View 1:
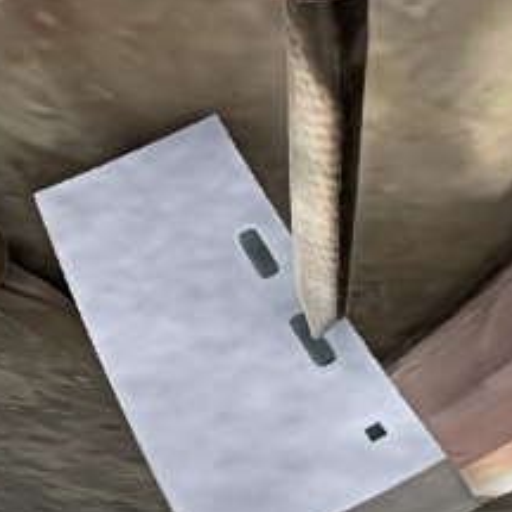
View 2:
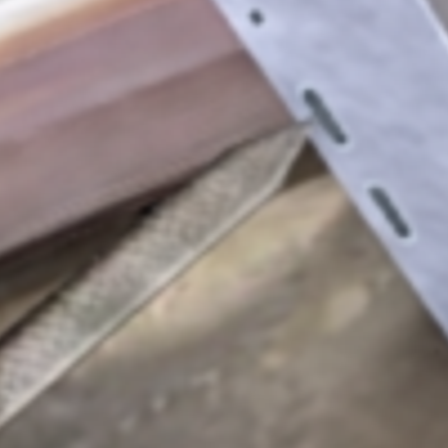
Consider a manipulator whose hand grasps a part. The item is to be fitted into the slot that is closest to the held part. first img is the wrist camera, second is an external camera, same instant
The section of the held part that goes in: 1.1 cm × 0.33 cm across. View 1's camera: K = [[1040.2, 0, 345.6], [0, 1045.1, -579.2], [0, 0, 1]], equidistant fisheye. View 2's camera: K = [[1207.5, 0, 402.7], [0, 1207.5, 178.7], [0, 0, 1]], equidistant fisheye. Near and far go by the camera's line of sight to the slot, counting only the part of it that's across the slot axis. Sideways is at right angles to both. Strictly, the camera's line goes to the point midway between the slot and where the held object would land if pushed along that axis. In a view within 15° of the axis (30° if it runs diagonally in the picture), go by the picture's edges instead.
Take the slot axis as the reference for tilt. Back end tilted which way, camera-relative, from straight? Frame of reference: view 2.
Away from the camera.
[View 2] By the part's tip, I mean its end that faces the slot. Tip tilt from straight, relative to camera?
14.4° toward the camera.
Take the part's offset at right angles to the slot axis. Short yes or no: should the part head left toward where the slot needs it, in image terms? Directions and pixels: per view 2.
No
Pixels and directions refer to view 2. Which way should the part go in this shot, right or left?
It should go right.
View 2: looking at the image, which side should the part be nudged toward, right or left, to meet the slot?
right
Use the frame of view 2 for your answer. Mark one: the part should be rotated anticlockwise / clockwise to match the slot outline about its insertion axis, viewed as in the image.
clockwise
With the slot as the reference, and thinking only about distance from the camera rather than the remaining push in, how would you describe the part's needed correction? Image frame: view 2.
Closer to the camera
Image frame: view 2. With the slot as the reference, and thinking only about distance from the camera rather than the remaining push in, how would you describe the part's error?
Further from the camera than the target
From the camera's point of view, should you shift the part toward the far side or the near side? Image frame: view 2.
The near side
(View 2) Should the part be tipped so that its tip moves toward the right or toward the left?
Its tip should move toward the left.
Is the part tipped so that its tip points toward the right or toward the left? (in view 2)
Its tip points toward the right.
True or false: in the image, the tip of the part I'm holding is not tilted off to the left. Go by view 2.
True
